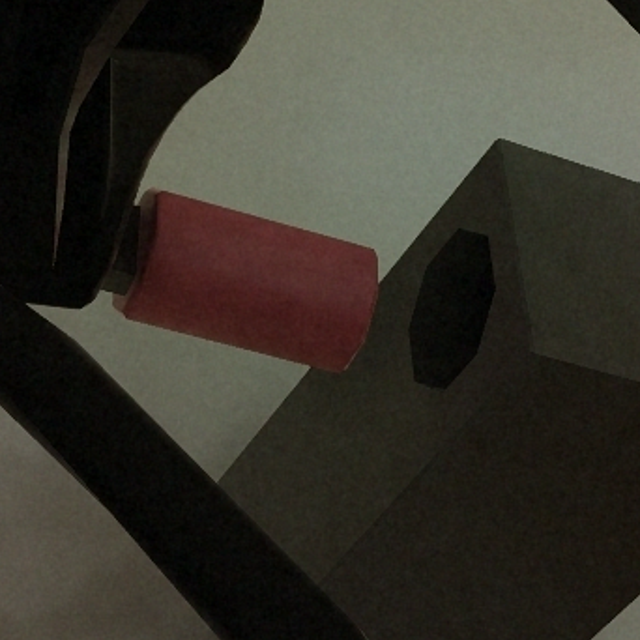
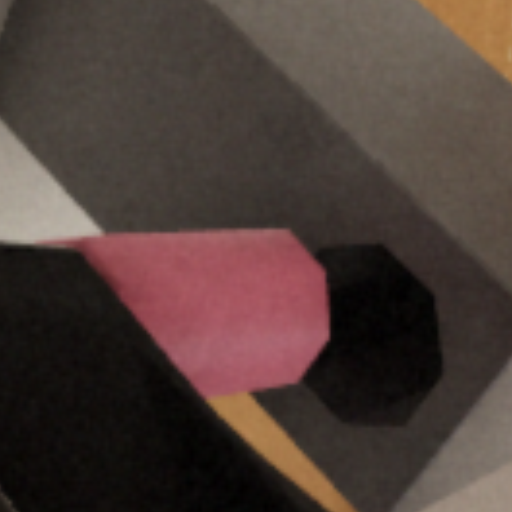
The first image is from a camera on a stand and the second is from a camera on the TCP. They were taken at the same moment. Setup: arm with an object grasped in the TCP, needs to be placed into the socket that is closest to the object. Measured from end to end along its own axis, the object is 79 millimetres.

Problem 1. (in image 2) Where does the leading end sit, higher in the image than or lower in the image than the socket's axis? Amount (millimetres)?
7.0 mm higher
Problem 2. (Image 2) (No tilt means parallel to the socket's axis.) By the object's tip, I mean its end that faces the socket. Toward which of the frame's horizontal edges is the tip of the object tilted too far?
Toward the bottom edge
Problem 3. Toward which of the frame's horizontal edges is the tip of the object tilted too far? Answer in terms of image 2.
Toward the bottom edge
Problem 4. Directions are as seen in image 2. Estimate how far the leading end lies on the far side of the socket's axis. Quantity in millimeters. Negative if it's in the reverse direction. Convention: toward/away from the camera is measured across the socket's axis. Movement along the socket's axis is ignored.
2.6
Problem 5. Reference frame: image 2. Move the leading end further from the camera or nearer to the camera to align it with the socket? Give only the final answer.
nearer
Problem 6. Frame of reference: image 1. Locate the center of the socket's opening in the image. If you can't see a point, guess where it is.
(450, 309)
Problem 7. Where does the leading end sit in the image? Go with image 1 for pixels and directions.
(355, 310)
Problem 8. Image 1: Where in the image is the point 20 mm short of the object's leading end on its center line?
(229, 276)
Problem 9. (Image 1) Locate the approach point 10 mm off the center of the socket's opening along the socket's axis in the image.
(392, 293)
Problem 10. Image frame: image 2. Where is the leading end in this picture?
(273, 306)
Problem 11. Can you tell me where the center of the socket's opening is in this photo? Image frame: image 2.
(361, 336)
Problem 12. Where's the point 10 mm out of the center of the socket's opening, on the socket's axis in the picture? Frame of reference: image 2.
(315, 352)
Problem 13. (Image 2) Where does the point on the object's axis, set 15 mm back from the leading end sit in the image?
(189, 315)
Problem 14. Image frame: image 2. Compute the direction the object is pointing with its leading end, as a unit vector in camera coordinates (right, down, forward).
[0.66, -0.11, 0.74]
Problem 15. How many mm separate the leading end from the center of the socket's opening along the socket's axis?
12.0 mm
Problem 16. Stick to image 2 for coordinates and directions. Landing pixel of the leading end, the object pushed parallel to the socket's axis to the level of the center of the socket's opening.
(330, 289)
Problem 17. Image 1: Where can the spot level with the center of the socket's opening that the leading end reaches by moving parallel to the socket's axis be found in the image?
(425, 329)
